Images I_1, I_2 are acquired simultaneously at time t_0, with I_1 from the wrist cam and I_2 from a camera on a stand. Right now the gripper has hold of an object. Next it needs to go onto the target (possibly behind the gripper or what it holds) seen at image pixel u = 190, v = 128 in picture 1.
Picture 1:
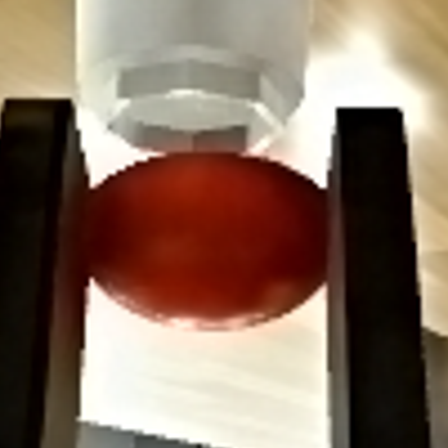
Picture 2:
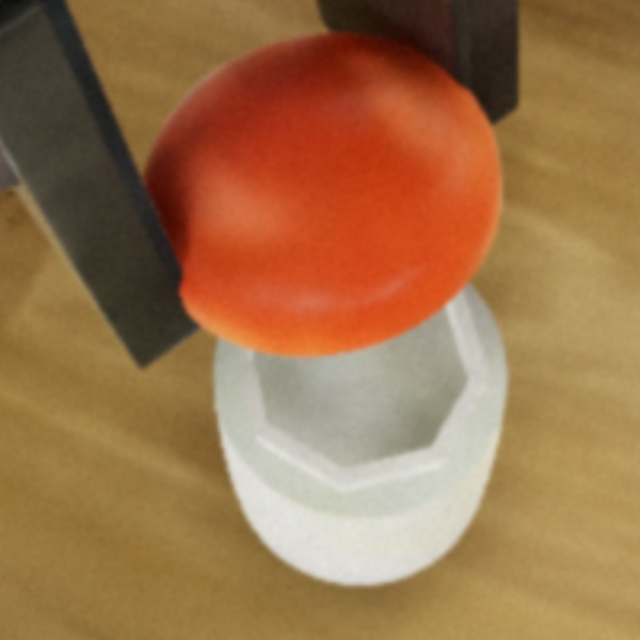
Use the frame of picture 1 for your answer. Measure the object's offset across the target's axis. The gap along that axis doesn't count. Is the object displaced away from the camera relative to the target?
No
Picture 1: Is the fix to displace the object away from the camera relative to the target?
Yes
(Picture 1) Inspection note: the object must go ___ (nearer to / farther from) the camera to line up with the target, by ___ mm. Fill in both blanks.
Farther from, 9 mm
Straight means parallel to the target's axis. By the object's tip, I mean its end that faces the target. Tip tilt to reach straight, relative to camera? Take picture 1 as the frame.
14° toward the camera.
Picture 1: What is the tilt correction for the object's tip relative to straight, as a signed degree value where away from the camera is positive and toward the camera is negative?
-14°
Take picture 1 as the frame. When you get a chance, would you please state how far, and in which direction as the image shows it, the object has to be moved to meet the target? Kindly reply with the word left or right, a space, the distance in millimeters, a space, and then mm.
left 2 mm
